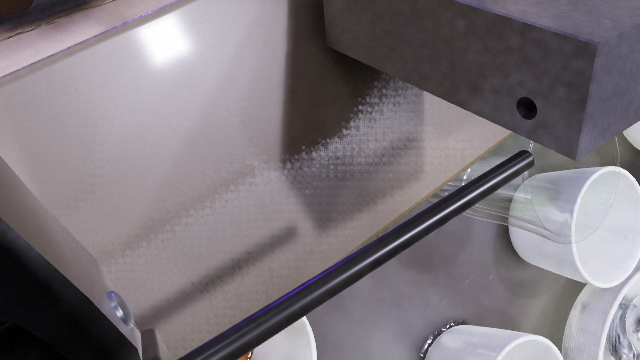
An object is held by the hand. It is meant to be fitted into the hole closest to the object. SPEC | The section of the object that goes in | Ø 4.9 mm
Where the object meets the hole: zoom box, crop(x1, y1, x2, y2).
crop(410, 30, 630, 250)
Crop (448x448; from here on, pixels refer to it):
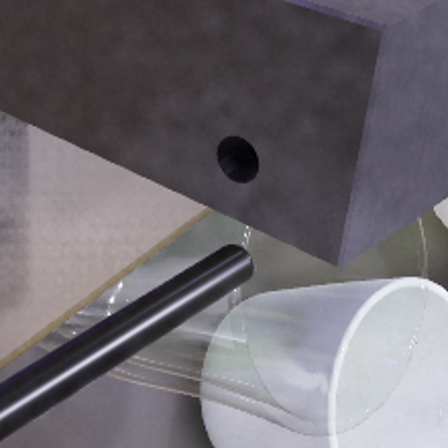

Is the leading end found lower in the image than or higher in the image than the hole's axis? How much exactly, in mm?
lower, 10 mm

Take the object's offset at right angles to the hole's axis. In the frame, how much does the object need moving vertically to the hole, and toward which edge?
10 mm, toward the top edge

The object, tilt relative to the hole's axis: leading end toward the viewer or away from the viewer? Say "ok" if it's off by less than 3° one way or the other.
toward

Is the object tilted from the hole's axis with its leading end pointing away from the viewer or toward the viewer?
toward

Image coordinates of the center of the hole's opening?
(237, 159)

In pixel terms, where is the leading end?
(242, 259)

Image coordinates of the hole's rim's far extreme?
(221, 169)

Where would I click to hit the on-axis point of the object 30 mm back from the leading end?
(29, 393)

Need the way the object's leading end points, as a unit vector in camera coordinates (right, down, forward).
[0.82, -0.46, 0.32]

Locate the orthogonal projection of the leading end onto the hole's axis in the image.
(190, 186)

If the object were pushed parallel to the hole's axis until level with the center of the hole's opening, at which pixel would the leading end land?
(289, 230)
